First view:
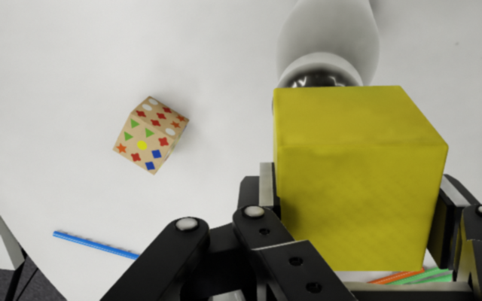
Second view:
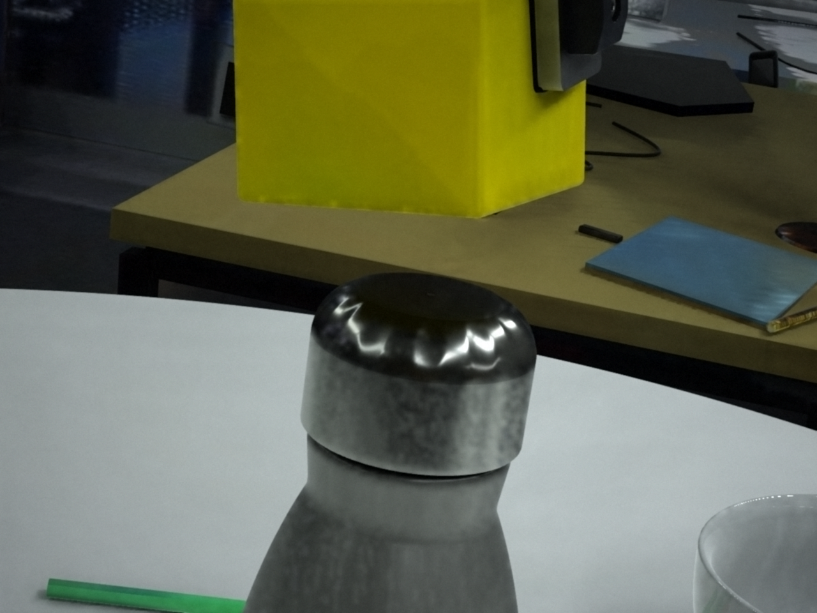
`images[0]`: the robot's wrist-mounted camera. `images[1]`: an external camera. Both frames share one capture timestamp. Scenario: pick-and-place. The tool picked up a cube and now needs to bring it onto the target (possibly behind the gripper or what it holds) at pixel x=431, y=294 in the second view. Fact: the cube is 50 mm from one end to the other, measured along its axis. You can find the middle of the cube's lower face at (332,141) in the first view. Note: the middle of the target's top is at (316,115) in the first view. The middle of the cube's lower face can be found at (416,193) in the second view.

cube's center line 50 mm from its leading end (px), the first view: (355,214)
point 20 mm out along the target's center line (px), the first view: (313,133)
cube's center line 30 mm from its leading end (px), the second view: (415,32)
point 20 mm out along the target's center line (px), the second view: (446,191)
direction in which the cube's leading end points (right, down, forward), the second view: [0.00, 0.98, 0.20]
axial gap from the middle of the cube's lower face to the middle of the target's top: 17 mm
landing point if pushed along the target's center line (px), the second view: (404,279)
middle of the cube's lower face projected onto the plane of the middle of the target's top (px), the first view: (333,125)
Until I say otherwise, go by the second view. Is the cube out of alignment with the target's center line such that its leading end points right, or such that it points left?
right
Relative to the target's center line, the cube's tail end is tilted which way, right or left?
left
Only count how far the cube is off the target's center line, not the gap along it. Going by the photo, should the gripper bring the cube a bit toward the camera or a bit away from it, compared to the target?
A bit toward the camera, 7 mm.
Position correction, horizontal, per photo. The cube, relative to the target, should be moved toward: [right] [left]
Right
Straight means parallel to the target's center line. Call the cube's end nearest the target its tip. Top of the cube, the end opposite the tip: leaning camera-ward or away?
Away
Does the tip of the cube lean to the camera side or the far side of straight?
It leans to the camera side, by 6°.
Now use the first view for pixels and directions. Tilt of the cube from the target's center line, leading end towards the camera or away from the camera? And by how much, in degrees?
towards, 1°
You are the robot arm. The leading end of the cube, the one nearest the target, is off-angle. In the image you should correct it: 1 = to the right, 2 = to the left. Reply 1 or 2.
1
